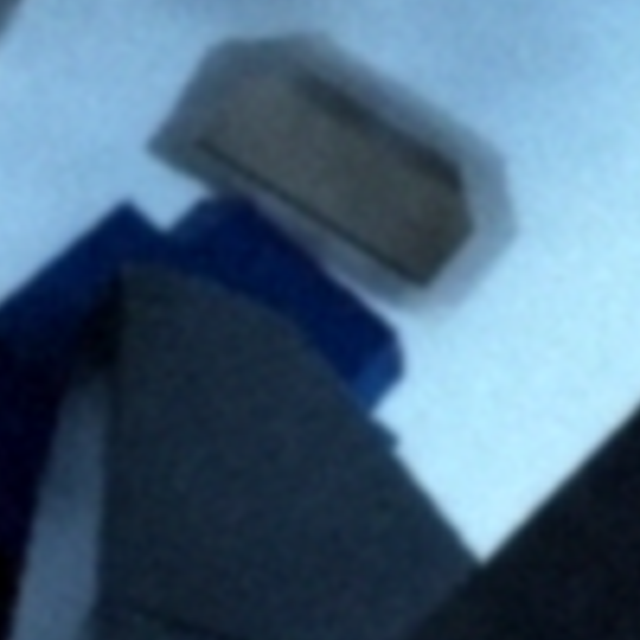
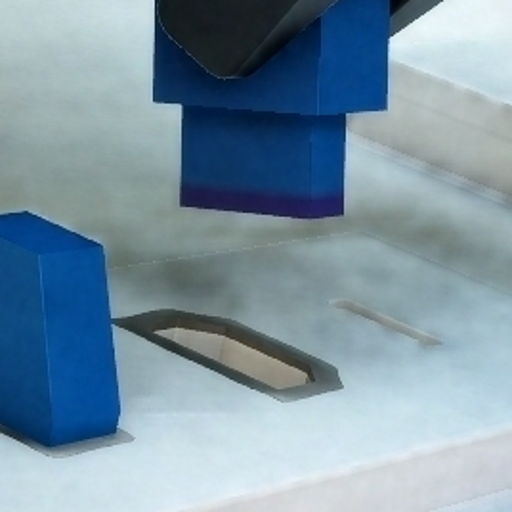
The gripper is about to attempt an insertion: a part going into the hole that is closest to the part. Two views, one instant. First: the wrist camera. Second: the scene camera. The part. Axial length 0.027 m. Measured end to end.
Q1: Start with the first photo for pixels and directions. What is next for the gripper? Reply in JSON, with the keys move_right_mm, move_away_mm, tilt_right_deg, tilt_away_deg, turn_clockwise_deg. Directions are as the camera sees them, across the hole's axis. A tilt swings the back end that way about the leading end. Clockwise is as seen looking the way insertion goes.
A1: {"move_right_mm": 0.3, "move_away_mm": -0.1, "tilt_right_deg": 14, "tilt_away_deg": 4, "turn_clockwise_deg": 0}
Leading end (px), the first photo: (288, 304)
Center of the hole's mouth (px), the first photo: (346, 169)
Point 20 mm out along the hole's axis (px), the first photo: (274, 351)
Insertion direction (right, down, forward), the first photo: [0.31, -0.57, 0.76]
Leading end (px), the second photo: (267, 210)
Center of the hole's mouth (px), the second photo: (237, 351)
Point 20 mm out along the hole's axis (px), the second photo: (280, 166)
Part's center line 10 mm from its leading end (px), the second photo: (269, 111)
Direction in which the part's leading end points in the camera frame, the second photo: [-0.03, 0.99, 0.10]
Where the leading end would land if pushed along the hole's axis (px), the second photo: (235, 350)
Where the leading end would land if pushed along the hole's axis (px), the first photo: (342, 168)
